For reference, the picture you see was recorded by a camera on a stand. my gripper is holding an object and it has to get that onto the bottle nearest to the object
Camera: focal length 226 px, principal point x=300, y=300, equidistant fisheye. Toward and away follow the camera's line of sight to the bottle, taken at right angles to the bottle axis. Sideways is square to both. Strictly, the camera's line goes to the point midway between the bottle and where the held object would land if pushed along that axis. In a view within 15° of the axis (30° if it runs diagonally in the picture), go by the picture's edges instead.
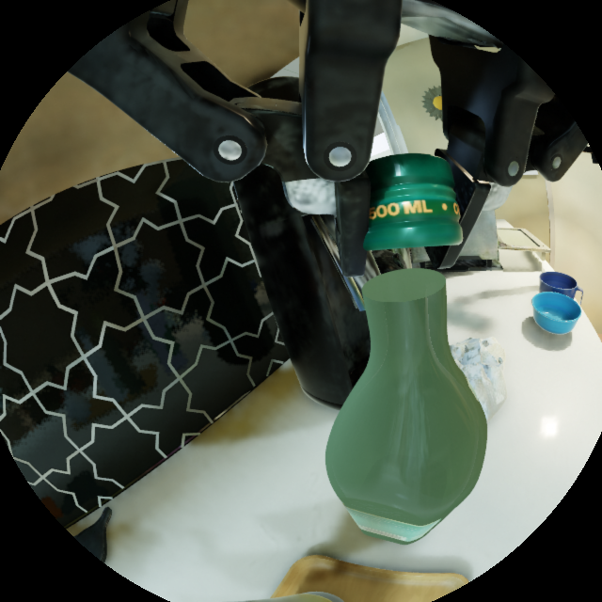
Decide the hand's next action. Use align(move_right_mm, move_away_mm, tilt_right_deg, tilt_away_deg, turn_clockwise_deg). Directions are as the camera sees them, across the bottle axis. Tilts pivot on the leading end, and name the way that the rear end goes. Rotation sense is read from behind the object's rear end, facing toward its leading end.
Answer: align(-4.2, -4.9, -4, -12, 0)
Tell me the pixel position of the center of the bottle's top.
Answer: x=403, y=282
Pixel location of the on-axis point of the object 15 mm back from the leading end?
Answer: x=405, y=197
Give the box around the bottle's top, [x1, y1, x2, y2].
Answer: [361, 268, 445, 302]
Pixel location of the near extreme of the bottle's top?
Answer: x=404, y=302
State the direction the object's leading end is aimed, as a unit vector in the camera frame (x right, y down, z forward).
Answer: [0.14, 0.97, 0.19]
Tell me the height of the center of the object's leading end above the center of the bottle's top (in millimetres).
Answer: 9
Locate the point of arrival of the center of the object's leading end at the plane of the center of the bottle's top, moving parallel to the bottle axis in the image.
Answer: x=416, y=275
